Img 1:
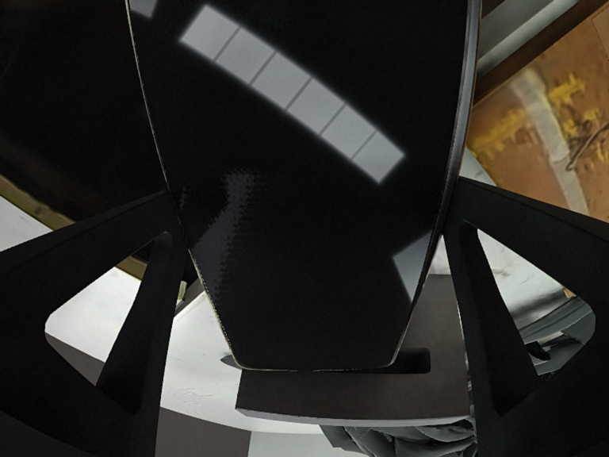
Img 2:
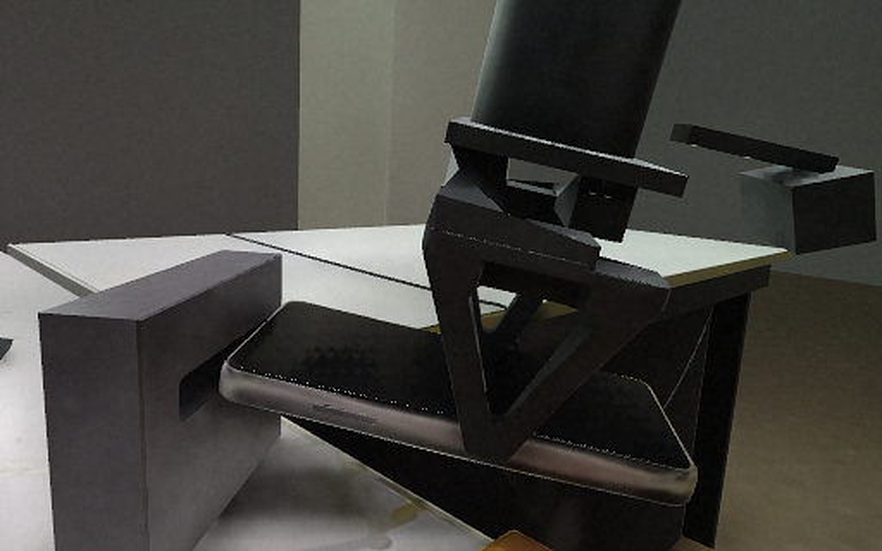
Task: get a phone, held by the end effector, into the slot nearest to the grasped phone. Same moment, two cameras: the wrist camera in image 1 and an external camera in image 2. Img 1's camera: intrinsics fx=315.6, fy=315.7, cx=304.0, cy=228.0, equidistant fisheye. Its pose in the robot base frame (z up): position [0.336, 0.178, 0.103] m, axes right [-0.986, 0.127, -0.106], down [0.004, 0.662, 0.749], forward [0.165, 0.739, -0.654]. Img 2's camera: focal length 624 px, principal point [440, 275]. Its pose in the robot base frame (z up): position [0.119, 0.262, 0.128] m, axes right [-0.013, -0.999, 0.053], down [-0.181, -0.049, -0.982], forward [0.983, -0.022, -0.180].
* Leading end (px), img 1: [315, 361]
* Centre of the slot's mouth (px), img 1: [355, 359]
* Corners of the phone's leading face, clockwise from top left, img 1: [246, 349], [385, 347], [389, 368], [243, 370]
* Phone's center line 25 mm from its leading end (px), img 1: [315, 334]
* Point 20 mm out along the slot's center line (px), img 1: [360, 346]
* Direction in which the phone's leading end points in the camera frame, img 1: [0.04, 0.78, 0.63]
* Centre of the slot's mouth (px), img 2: [232, 361]
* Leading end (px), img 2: [254, 340]
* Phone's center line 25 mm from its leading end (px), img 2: [317, 355]
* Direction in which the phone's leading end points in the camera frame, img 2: [-0.97, -0.22, 0.01]
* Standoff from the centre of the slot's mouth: 0.10 cm
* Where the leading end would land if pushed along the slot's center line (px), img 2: [252, 340]
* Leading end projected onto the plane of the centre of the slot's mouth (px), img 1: [315, 361]
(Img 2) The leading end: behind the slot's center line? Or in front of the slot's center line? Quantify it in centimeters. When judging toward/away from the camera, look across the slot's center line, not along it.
1.75 cm behind
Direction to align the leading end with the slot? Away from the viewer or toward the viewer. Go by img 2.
Toward
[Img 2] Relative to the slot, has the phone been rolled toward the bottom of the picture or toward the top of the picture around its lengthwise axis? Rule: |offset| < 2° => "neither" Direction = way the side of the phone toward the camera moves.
Down
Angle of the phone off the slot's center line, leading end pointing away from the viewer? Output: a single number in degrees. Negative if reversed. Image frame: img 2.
-4
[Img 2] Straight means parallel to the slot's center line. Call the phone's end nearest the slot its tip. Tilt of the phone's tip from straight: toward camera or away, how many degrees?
Toward, 4°
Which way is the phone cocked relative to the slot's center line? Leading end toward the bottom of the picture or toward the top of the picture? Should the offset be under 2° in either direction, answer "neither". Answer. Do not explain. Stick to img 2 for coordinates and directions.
Up
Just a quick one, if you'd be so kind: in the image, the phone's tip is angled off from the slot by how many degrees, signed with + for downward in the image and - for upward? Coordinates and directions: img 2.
-9°
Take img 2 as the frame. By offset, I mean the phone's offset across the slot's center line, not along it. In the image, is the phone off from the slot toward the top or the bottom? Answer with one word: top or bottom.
top
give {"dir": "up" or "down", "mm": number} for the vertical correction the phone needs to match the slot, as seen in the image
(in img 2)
{"dir": "down", "mm": 8.4}
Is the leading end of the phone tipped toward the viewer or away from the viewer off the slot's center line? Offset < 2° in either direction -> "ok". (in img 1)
Toward
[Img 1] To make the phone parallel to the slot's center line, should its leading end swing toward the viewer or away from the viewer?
Away
